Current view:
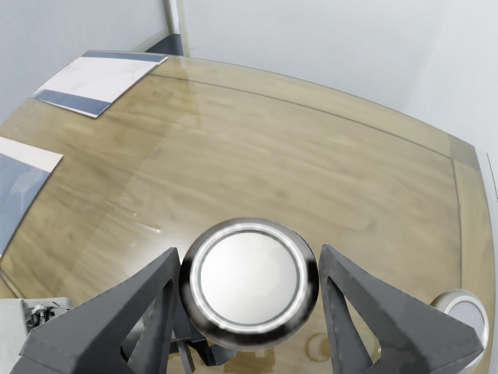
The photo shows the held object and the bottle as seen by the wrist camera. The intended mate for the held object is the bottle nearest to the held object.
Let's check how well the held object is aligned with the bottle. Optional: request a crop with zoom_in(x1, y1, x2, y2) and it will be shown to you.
zoom_in(150, 154, 370, 374)
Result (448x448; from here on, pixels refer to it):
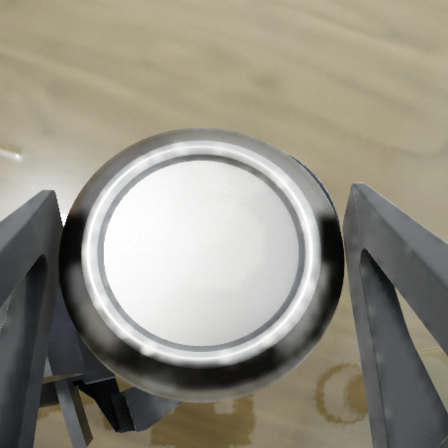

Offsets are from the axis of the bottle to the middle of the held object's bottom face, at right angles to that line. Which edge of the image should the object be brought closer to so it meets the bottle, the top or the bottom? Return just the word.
top
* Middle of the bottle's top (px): (239,232)
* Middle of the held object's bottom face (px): (201,262)
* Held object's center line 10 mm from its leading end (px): (201,251)
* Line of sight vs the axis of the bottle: 17 degrees
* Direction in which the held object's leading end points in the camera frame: [0.01, 0.57, 0.82]
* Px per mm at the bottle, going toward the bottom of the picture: 3.3
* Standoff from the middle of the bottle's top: 26 mm
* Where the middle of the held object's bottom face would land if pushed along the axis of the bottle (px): (201,284)
